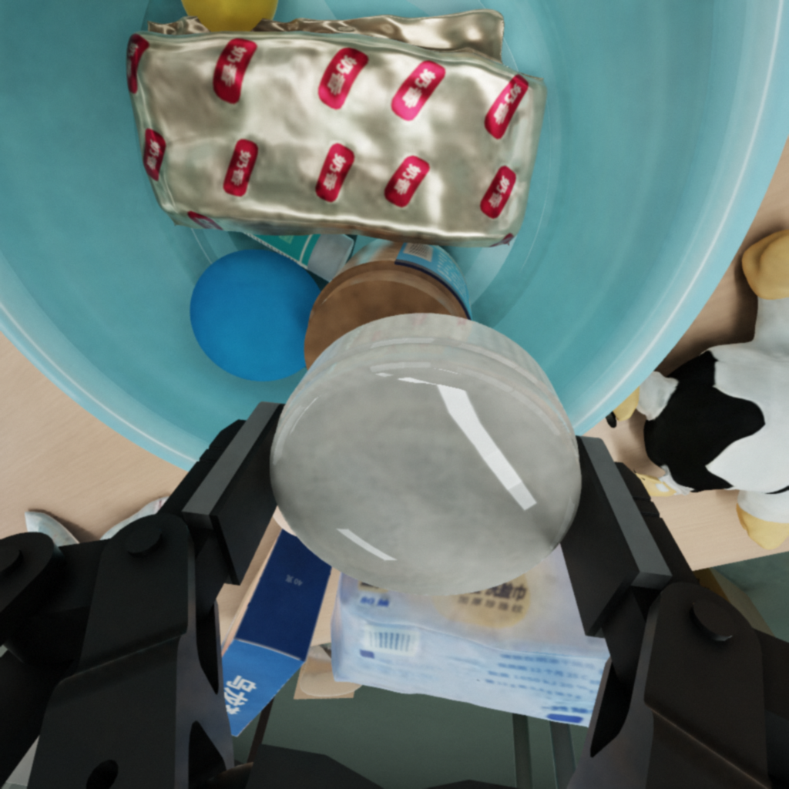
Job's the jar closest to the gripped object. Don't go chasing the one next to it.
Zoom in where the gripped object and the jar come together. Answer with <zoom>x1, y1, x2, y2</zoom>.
<zoom>210, 190, 620, 600</zoom>
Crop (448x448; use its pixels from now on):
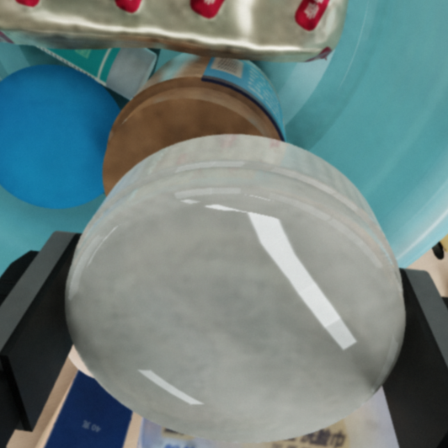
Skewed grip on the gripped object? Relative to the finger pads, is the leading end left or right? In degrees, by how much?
0°
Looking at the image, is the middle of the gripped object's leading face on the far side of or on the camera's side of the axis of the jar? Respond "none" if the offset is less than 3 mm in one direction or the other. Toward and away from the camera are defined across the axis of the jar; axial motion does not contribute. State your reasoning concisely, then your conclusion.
Leading end at (232, 272), jar at (190, 188)
Gap along the axis ≈ 46.1 mm
Pushed straight on, it lands at (240, 185)
Its miss has a component of 12.8 px towards the camera
Scale that way ≈ 2.6 px/mm
Offset = 12.8 / 2.6 = 4.9 mm
So: Camera's side
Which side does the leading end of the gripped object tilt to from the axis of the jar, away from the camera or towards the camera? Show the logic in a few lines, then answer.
If it were straight, the gripped object would be seen about 39° from end-on
It's seen about 37° from end-on
Its tail end leans 39 - 37 = 2° towards the camera, so its leading end points away from the camera
So: Away
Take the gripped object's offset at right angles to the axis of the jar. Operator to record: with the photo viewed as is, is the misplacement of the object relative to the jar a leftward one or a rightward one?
Rightward
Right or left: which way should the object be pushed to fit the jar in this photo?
It should be pushed to the left.
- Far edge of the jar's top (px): (178, 258)
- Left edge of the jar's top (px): (101, 170)
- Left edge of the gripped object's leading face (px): (93, 243)
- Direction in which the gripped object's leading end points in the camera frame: [0.12, -0.50, 0.86]
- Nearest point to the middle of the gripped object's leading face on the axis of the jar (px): (163, 273)
